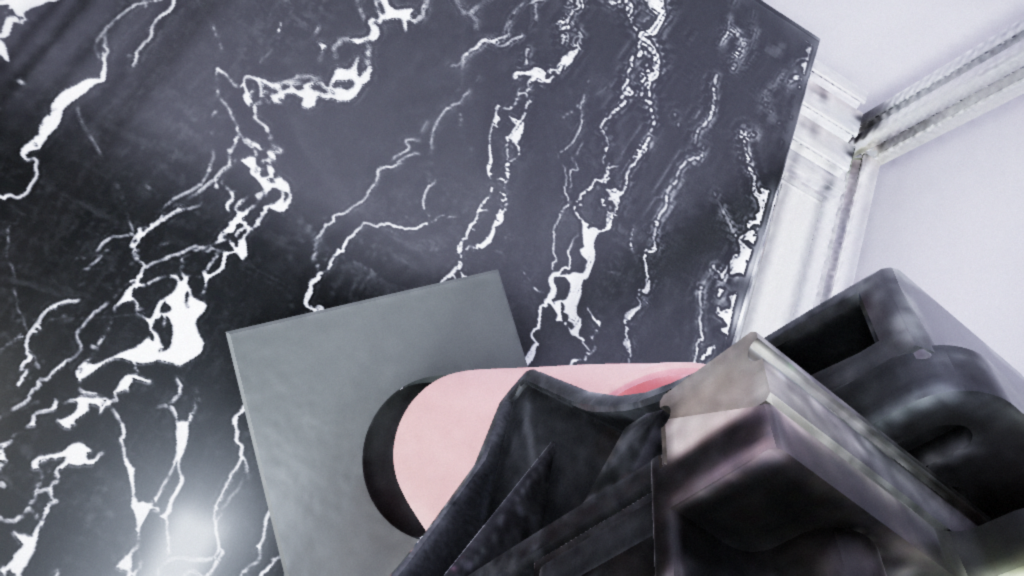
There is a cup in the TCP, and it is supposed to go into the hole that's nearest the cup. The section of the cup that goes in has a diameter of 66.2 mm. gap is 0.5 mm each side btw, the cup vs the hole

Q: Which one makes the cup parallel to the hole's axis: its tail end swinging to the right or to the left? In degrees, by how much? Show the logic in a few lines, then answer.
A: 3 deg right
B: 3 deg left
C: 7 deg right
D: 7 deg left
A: Leading end at [467, 447]
10 mm back along its center line: [477, 452]
If it were straight, that would be at [474, 446]
The difference has a component of 3.2 px to the right
At about 2.54 px/mm, that's 3.2 / 2.54 = 1.3 mm
Its tail end leans asin(1.3 / 10) = 7° that way, so its leading end points to the left
=> D

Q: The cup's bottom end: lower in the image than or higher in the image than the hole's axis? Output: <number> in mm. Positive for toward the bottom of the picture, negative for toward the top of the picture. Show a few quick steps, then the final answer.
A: Leading end at [467, 447], hole at [444, 456]
Gap along the axis ≈ 19.1 mm
Pushed straight in, it lands at [455, 448]
Its miss has a component of 7.6 px toward the top of the picture
Scale that way ≈ 2.47 px/mm
Offset = 7.6 / 2.47 = 3.1 mm
=> -3.1

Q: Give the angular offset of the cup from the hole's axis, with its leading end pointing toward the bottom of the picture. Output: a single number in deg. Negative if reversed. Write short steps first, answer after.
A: Leading end at [467, 447]
10 mm back along its center line: [477, 452]
If it were straight, that would be at [474, 446]
The difference has a component of 6.0 px toward the bottom of the picture
At about 2.7 px/mm, that's 6.0 / 2.7 = 2.2 mm
Its tail end leans asin(2.2 / 10) = 13° that way, so its leading end points toward the top of the picture
=> -13

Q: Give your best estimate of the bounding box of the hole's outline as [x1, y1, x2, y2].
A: [362, 375, 521, 542]

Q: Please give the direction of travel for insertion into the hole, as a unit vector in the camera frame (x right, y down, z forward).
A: [-0.32, 0.24, 0.92]

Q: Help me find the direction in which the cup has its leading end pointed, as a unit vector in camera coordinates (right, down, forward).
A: [-0.43, 0.01, 0.90]
